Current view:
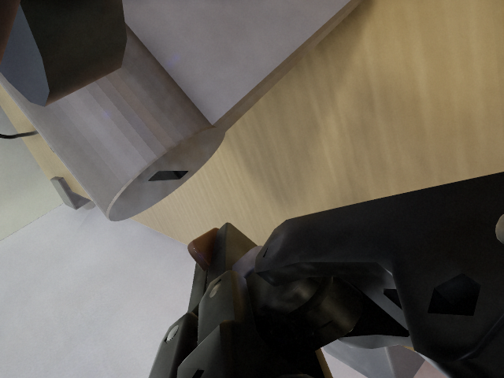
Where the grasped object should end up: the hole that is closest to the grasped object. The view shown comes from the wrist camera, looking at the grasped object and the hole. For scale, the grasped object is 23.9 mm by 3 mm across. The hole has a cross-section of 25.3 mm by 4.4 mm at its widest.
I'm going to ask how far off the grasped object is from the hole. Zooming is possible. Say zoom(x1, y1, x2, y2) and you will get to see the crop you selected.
zoom(90, 140, 250, 300)
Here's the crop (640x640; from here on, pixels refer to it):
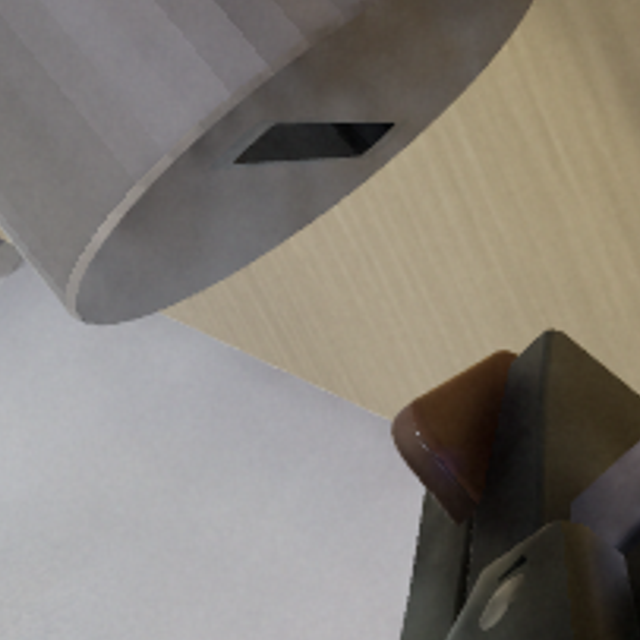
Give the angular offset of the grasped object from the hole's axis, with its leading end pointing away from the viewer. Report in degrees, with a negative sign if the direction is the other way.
0
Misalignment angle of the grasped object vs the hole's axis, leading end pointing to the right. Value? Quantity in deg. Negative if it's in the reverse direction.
-1
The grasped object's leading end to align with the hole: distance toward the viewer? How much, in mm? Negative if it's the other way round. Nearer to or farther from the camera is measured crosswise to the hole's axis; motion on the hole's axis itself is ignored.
+1
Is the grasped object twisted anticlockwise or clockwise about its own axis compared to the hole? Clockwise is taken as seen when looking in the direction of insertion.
anticlockwise
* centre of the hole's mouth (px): (321, 141)
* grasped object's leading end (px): (448, 381)
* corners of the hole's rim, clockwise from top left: (229, 164), (273, 123), (398, 122), (361, 156)
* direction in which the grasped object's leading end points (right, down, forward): [-0.65, -0.75, 0.09]
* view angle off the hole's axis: 76°
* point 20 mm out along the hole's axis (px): (486, 341)
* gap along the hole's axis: 20 mm
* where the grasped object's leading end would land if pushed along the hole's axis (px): (281, 176)
